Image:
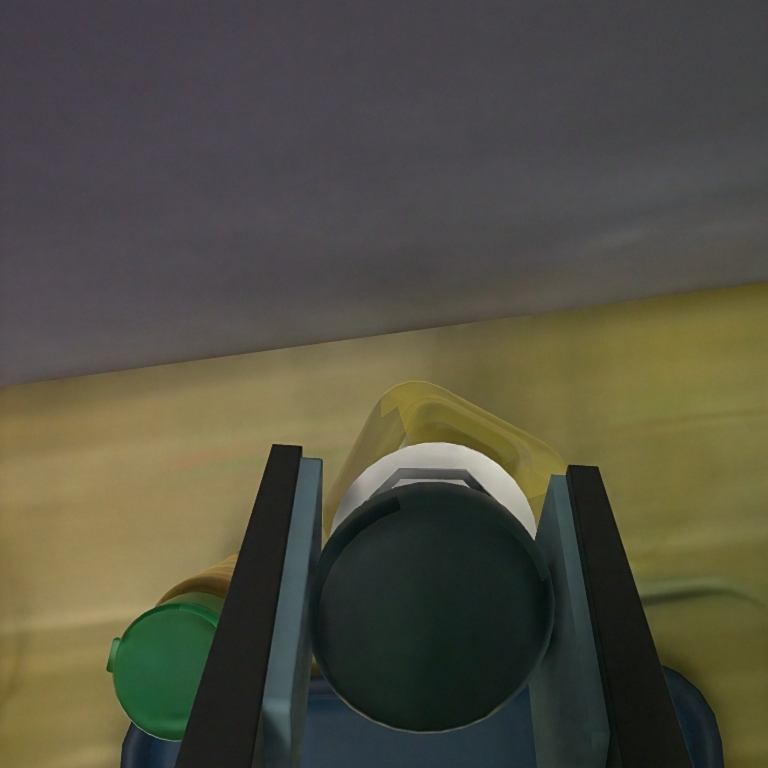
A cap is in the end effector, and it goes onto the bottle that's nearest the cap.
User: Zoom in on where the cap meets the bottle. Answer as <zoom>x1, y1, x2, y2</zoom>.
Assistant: <zoom>220, 398, 590, 768</zoom>
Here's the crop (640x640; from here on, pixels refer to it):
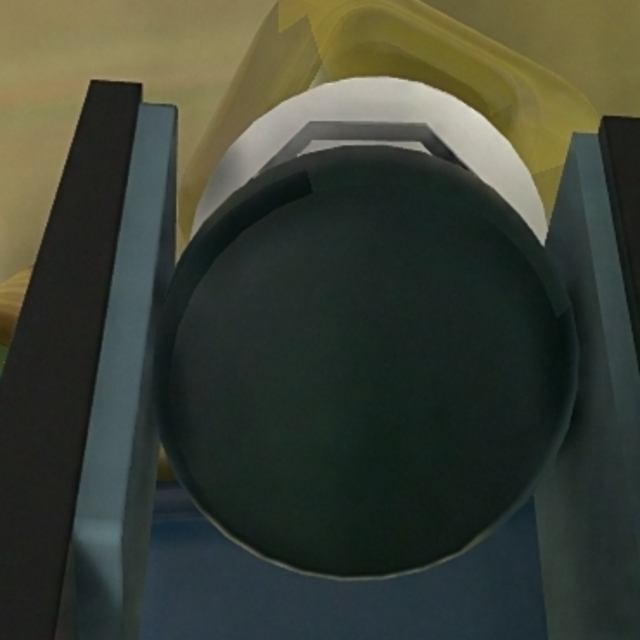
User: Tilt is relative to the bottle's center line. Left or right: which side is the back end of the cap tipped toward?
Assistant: Right
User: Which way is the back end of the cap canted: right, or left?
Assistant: It's canted right.
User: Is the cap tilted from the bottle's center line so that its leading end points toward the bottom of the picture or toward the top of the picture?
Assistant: Up
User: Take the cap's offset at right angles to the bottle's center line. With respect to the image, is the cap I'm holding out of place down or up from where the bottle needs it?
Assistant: down
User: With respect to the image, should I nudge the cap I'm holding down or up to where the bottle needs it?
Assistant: up
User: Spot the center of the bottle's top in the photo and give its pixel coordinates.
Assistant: (365, 269)
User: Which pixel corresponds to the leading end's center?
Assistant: (359, 344)
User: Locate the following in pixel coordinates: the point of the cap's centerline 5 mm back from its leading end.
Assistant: (363, 363)
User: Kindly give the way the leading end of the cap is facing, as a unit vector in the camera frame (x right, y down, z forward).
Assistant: [0.00, -0.03, 1.00]
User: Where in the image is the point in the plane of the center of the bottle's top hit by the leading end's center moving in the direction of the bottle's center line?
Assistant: (364, 318)
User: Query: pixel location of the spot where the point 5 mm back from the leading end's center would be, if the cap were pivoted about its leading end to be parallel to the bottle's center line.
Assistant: (357, 357)
